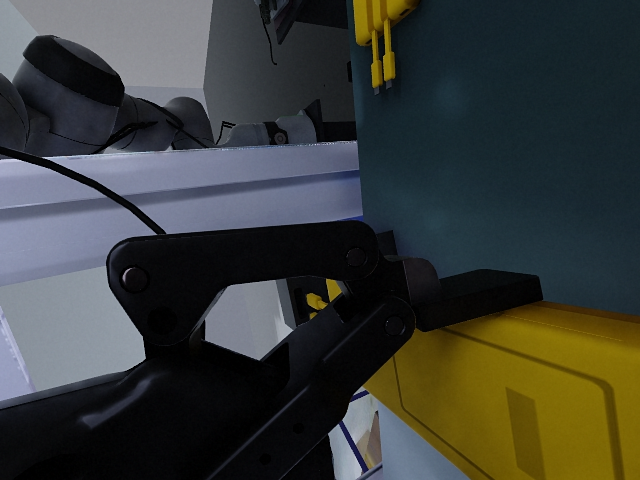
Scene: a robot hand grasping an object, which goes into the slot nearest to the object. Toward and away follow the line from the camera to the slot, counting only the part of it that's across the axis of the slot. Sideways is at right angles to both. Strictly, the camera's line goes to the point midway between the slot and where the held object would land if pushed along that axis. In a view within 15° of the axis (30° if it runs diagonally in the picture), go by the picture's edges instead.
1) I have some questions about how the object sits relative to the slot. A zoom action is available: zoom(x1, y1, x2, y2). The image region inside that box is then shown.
zoom(250, 260, 350, 360)
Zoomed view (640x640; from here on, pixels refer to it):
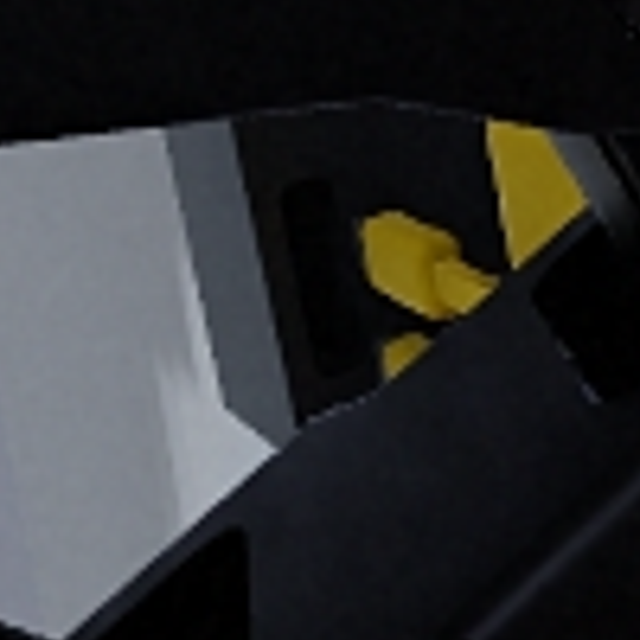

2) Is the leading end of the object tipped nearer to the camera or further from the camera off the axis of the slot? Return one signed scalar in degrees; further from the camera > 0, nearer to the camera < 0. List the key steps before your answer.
Leading end at [375, 300]
10 mm back along its center line: [404, 316]
If it were straight, that would be at [404, 314]
The difference has a component of 1.3 px further from the camera
At about 7.21 px/mm, that's 1.3 / 7.21 = 0.2 mm
Its rear end leans asin(0.2 / 10) = 1° that way, so its leading end points nearer to the camera
=> -1

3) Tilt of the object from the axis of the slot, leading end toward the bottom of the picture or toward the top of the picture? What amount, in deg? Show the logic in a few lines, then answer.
Leading end at [375, 300]
10 mm back along its center line: [404, 316]
If it were straight, that would be at [404, 314]
The difference has a component of 1.9 px toward the bottom of the picture
At about 8.19 px/mm, that's 1.9 / 8.19 = 0.2 mm
Its rear end leans asin(0.2 / 10) = 1° that way, so its leading end points toward the top of the picture
=> 1 deg up

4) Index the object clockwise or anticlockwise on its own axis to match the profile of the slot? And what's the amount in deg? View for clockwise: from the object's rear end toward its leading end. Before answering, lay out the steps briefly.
Across its leading end, its midline runs from [359, 216] to [390, 383]
Matched to the slot, that would run from [358, 217] to [391, 383]
So it's rolled about 1° clockwise
=> 1 deg anticlockwise

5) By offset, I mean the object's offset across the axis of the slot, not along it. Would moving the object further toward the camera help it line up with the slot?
Yes

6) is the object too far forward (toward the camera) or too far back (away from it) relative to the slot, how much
too far back, 3.0 mm
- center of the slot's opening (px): [323, 276]
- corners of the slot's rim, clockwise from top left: [276, 187], [328, 171], [370, 364], [318, 382]
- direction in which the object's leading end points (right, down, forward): [-0.42, 0.03, 0.91]
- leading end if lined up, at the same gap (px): [355, 291]
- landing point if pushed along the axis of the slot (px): [342, 284]
